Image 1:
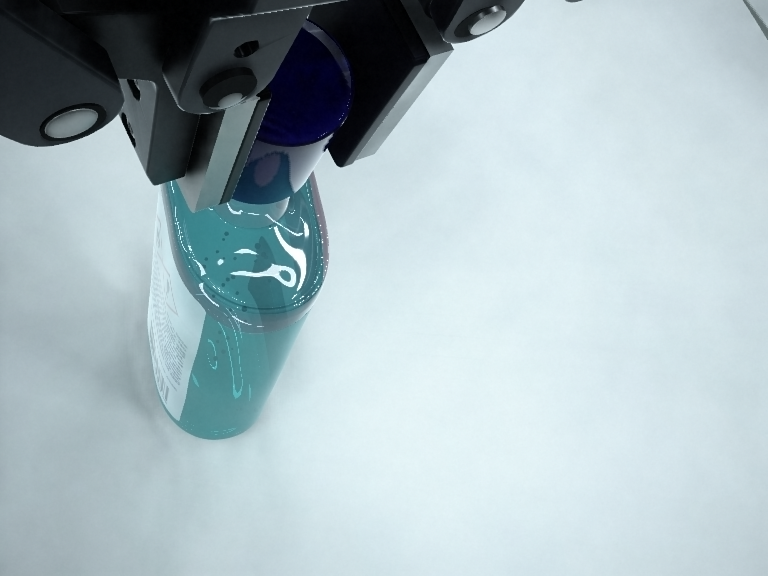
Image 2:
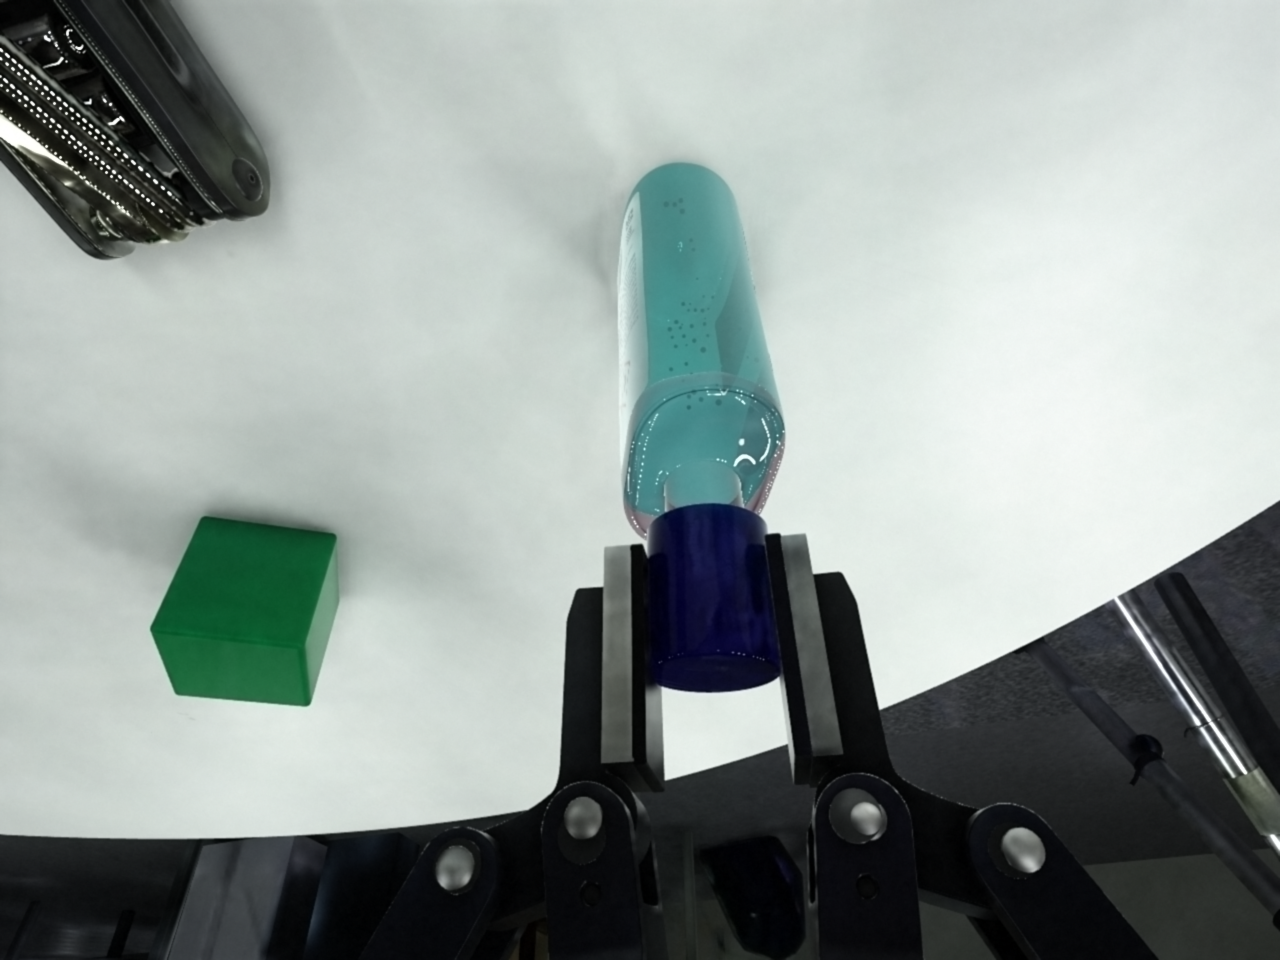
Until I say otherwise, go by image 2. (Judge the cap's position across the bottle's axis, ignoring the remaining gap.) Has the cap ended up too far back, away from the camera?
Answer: No

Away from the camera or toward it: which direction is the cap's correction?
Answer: Away from the camera.

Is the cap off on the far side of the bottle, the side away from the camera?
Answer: No

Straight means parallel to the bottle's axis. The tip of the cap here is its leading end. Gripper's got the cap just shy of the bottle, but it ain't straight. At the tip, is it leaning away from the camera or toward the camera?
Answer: Toward

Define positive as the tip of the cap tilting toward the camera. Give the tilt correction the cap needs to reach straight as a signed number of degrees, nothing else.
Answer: -11

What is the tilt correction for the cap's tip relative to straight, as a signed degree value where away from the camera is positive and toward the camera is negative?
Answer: +11°

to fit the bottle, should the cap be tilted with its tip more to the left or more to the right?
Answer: left
